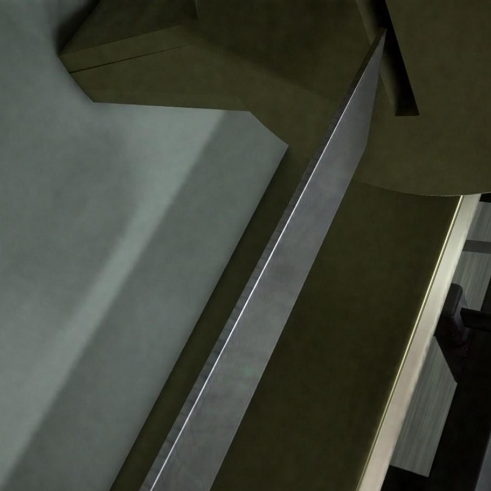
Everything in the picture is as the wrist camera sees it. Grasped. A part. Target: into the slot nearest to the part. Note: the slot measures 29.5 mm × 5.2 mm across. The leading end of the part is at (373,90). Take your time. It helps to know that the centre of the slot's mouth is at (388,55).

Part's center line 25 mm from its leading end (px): (330,179)
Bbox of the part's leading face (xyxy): [361, 26, 387, 145]
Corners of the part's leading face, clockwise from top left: (380,26), (387,27), (366,145), (361,143)
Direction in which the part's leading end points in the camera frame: [0.40, -0.73, 0.55]
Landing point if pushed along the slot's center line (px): (382,71)

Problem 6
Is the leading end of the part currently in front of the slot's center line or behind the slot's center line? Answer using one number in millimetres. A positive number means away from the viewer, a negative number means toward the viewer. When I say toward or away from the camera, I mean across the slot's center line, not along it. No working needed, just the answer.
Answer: 4.0

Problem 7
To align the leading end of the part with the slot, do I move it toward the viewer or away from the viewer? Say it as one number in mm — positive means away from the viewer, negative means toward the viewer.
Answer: -4.0

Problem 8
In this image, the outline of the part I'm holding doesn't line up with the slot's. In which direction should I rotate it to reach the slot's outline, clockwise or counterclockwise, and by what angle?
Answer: Counterclockwise, 21.7°.

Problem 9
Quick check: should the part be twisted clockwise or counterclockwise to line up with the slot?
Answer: counterclockwise

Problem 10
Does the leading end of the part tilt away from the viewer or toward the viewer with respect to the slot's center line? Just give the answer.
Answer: Away

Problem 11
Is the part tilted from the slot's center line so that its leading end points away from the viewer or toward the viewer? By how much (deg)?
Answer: Away, 10.0°
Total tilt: 10.0°
